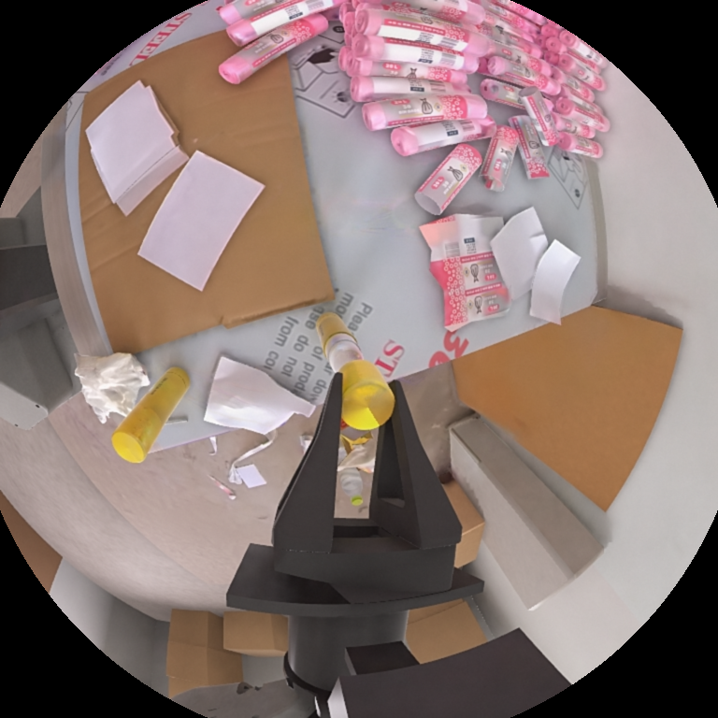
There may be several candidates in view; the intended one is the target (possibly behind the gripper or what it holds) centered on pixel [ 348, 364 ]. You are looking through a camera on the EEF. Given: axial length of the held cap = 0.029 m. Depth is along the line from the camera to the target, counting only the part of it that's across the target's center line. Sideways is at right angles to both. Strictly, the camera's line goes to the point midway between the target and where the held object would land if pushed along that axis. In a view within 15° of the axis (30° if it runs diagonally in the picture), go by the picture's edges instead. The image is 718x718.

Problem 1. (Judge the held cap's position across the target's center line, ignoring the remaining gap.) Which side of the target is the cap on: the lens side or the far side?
the far side

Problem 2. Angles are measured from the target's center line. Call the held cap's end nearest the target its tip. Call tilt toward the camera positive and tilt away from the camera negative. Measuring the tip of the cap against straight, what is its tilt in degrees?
-4°

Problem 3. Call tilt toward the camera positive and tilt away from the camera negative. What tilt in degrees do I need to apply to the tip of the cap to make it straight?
+4°

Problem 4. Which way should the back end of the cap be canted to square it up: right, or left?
It should be canted right.

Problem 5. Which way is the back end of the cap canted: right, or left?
It's canted left.

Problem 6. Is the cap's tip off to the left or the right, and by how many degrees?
The right, 3°
